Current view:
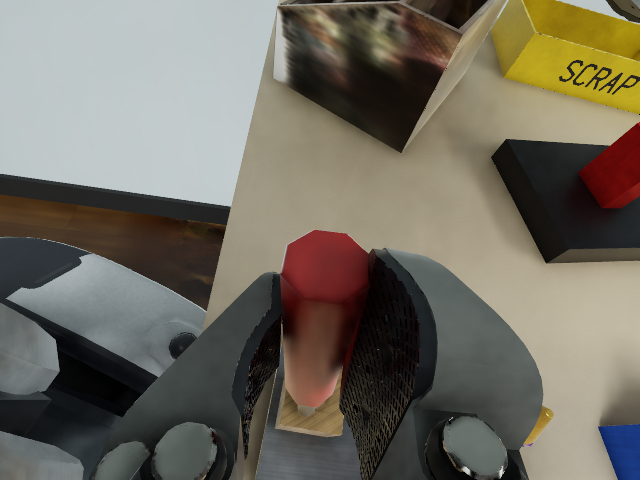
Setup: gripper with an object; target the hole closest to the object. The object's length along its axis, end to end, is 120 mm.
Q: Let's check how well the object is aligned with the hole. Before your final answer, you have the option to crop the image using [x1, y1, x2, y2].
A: [230, 350, 340, 460]
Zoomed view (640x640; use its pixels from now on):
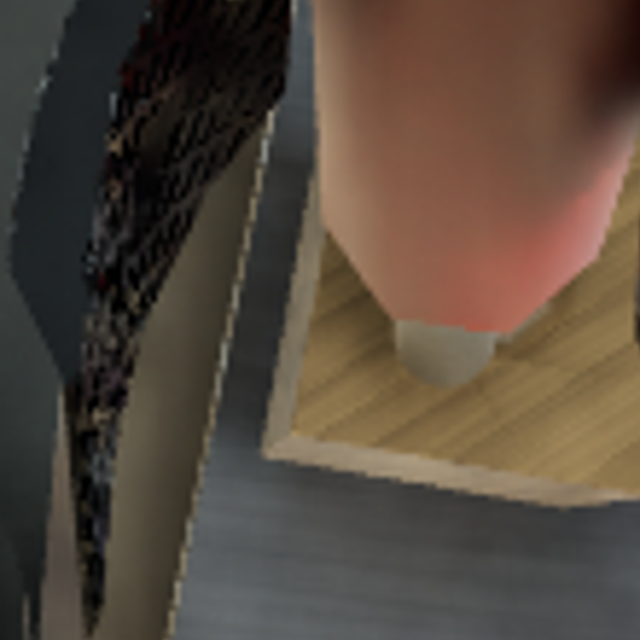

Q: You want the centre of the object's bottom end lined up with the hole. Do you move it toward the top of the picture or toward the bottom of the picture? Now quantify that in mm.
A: 5.3 mm up

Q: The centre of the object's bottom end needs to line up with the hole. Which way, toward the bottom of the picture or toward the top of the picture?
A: Up

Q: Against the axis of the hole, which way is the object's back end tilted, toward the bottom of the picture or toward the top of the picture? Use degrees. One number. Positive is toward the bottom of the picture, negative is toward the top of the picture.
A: -7

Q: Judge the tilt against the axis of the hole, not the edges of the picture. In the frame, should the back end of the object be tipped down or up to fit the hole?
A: down

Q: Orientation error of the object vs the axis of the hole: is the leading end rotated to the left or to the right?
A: Right

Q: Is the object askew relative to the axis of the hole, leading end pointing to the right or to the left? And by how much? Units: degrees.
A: 7 deg right

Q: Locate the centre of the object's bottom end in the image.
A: (445, 331)

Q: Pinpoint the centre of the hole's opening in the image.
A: (498, 265)

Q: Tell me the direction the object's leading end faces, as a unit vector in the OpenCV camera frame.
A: [-0.07, 0.63, 0.77]

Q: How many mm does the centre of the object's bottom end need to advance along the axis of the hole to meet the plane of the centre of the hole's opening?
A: Hard to tell from nearly end-on: about 0 to 17 mm. A look from the side would help.

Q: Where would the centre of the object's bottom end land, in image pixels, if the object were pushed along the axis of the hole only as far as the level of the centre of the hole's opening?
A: (441, 334)
